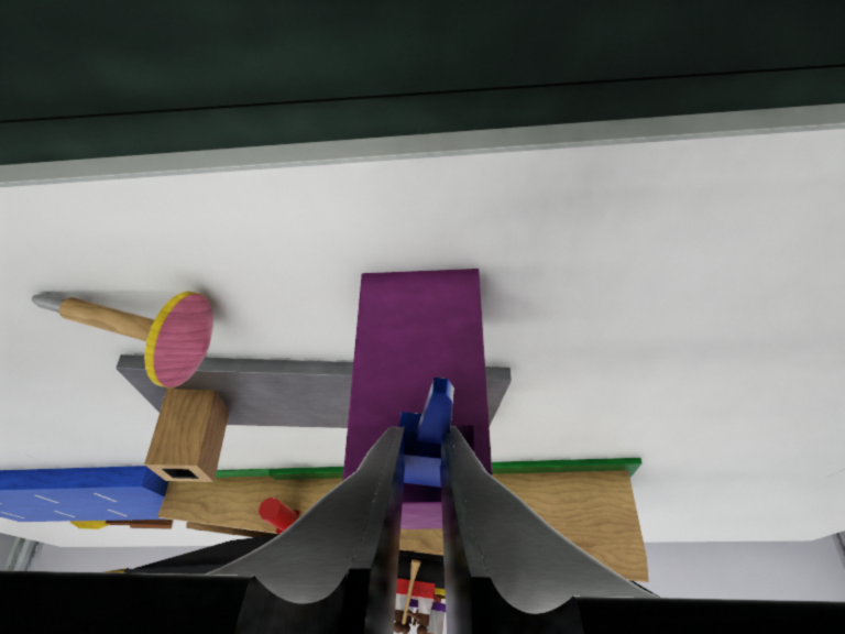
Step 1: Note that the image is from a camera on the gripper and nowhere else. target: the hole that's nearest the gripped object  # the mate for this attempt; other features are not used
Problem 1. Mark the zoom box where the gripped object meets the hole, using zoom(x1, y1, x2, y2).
zoom(340, 350, 530, 540)
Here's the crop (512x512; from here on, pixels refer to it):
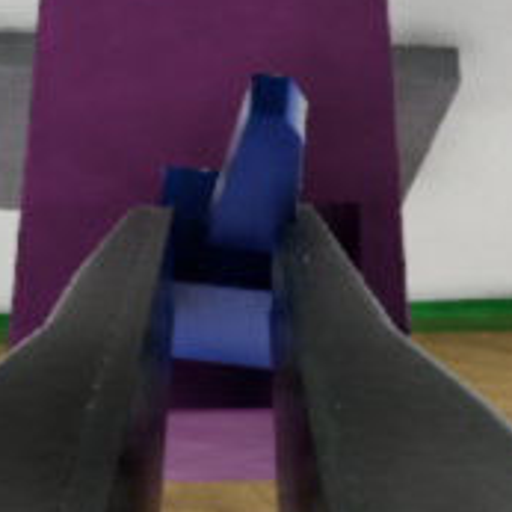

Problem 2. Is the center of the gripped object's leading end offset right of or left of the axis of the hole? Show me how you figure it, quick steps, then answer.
Leading end at (228, 311), hole at (292, 261)
Gap along the axis ≈ 0.7 mm
Pushed straight in, it lands at (228, 313)
Its miss has a component of 71.3 px left
Scale that way ≈ 8.53 px/mm
Offset = 71.3 / 8.53 = 8.4 mm
So: Left

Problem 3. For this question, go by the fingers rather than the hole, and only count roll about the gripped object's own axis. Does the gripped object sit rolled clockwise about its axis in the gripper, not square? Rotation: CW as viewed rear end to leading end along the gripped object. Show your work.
Across its leading end, its midline runs from (168, 304) to (288, 318)
Square in the fingers, that would run from (168, 310) to (288, 312)
So it's rolled about 6° clockwise
So: Yes

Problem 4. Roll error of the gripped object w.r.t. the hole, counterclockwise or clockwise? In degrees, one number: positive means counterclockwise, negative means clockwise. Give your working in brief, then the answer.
Across its leading end, its midline runs from (168, 304) to (288, 318)
Matched to the hole, that would run from (168, 311) to (288, 311)
So it's rolled about 7° clockwise
So: -7

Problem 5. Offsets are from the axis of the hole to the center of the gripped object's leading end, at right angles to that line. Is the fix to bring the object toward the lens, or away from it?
Away from the lens, 4.8 mm.

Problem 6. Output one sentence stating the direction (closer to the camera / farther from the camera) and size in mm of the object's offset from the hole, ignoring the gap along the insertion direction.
The object is 4.8 mm closer to the camera.

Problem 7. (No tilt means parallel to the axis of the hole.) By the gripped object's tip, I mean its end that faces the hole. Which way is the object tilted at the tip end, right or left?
Left

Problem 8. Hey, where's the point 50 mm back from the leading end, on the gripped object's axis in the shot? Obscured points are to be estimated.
(221, 131)

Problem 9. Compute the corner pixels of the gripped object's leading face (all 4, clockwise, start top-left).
(176, 254), (293, 268), (283, 371), (161, 356)

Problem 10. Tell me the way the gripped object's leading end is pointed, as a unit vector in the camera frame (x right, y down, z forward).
[0.02, 0.55, 0.83]

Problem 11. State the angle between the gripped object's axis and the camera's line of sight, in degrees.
17°

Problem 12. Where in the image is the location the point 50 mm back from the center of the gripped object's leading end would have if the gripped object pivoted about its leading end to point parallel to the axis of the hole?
(185, 139)
